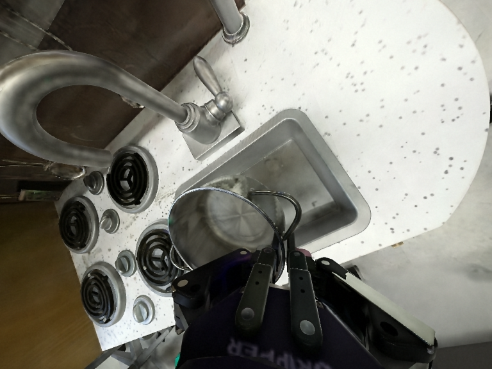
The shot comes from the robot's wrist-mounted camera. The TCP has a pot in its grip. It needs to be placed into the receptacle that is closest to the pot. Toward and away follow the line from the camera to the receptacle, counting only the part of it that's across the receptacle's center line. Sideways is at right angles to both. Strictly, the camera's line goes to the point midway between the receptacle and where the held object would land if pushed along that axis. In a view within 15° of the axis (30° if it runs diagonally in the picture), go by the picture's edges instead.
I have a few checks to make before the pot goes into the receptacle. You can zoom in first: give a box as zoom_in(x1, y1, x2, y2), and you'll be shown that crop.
zoom_in(190, 69, 490, 369)
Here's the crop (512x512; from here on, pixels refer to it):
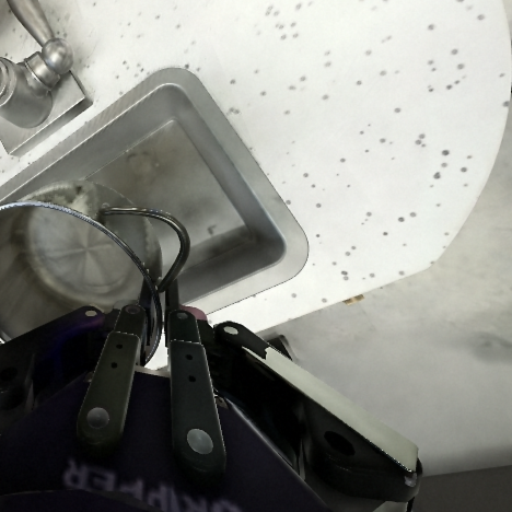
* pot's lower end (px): [87, 248]
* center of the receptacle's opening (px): [107, 232]
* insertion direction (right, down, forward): [0.33, -0.01, 0.94]
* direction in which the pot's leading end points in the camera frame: [0.33, -0.36, 0.87]
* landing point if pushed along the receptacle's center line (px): [99, 242]
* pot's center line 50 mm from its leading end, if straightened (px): [58, 263]
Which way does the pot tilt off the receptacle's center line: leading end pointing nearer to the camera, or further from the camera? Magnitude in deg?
nearer, 10.5°
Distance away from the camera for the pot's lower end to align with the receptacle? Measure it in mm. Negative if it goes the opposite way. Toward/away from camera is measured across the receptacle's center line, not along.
-11.3
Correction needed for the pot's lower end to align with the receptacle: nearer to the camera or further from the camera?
nearer
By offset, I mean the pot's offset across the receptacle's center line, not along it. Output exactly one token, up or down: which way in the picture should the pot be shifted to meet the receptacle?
up
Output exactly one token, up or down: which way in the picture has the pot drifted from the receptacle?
down
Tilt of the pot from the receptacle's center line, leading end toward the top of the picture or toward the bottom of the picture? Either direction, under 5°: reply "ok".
up
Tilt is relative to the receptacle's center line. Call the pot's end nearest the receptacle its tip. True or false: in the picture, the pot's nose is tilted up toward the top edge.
True
